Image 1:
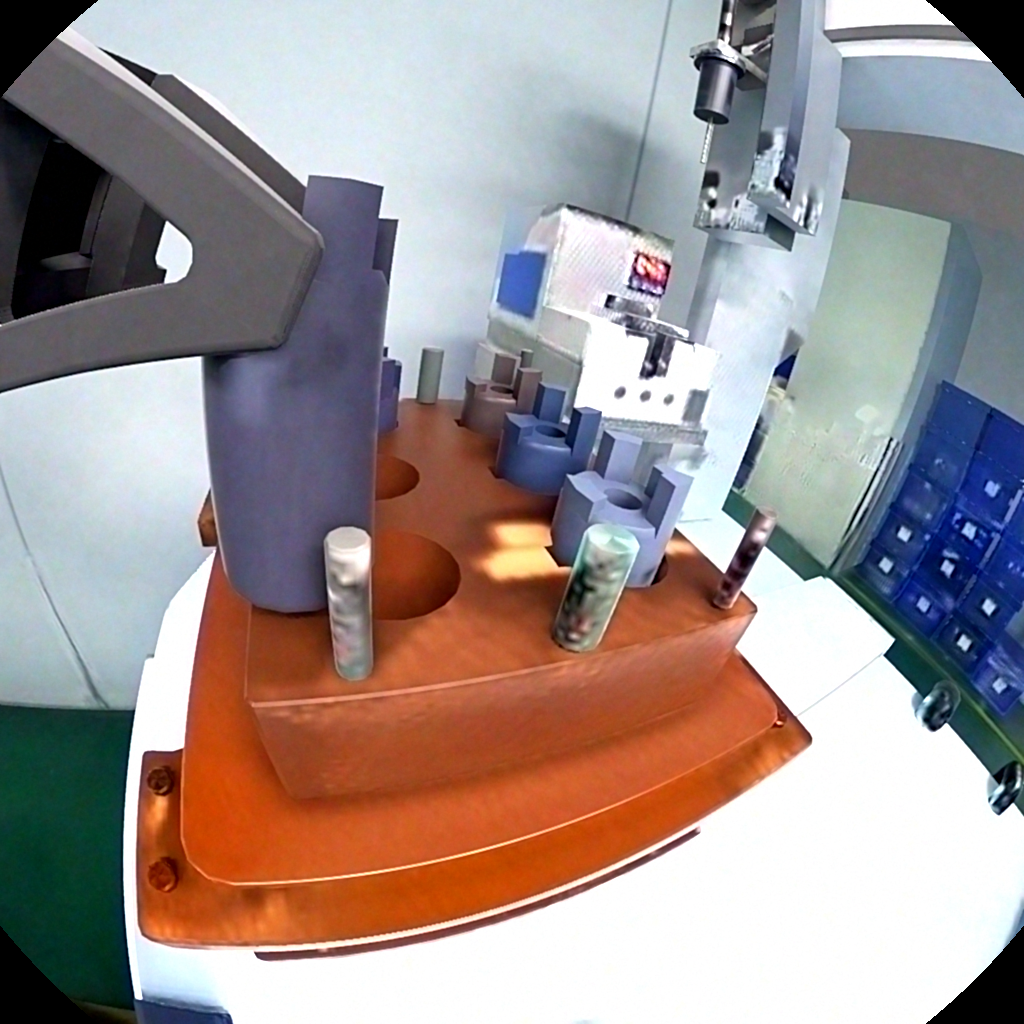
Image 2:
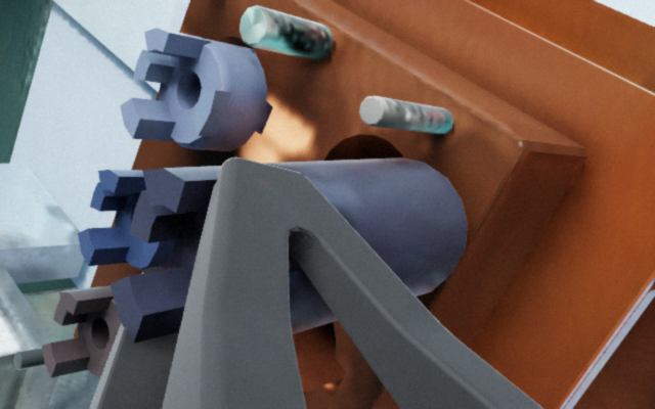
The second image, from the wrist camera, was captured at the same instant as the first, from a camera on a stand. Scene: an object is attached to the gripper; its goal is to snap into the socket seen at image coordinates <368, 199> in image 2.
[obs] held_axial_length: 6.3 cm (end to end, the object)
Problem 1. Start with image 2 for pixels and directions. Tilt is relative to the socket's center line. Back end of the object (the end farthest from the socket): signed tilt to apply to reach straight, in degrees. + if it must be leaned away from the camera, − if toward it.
-2°

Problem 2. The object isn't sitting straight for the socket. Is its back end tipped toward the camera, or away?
Away

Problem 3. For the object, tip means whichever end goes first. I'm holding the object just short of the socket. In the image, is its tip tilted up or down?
Up

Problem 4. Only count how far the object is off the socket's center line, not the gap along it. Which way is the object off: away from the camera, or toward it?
toward

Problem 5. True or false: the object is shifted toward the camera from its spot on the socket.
True

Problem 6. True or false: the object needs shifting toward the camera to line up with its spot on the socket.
False

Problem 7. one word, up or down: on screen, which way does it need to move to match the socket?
up

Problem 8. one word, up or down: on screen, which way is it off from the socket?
down

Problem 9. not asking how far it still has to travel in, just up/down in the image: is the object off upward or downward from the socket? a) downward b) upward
a
